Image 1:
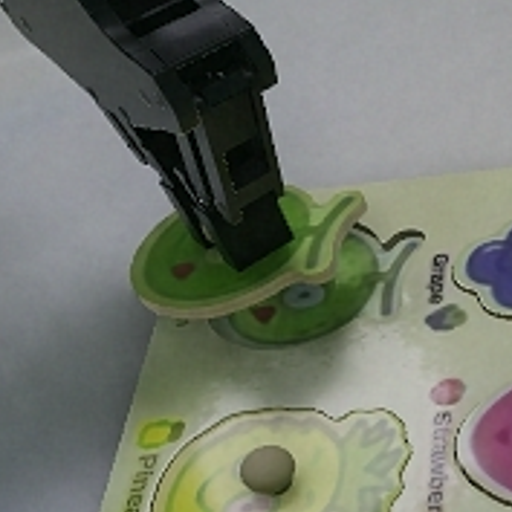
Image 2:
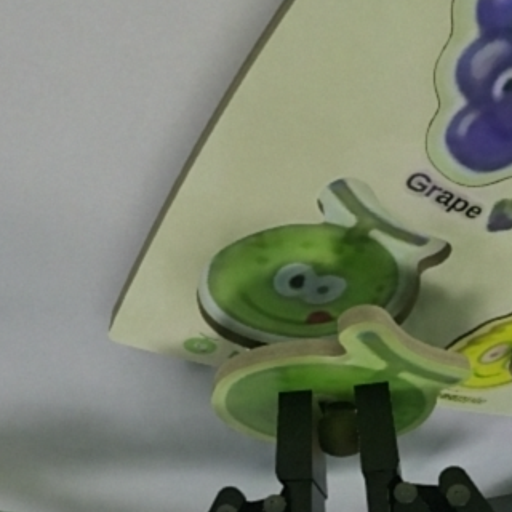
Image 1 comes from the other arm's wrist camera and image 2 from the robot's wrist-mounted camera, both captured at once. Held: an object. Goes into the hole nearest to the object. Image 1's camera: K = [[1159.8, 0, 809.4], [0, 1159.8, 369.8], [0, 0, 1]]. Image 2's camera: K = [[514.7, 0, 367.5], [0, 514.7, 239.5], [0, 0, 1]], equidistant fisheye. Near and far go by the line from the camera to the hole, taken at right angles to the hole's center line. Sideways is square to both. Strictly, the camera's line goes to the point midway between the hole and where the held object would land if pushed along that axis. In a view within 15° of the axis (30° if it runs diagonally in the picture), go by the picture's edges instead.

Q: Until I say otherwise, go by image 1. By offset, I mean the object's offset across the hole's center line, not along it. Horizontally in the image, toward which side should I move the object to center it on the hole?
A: The right.
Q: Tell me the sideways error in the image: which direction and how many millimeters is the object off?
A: Left, 11.6 mm
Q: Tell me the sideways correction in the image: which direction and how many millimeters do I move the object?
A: Right, 11.6 mm
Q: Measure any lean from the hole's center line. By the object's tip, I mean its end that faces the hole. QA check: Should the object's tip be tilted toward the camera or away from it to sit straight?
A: The tip should be tilted 5° away from the camera.
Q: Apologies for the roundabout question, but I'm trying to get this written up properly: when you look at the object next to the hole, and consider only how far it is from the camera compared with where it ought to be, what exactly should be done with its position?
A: Move it farther from the camera
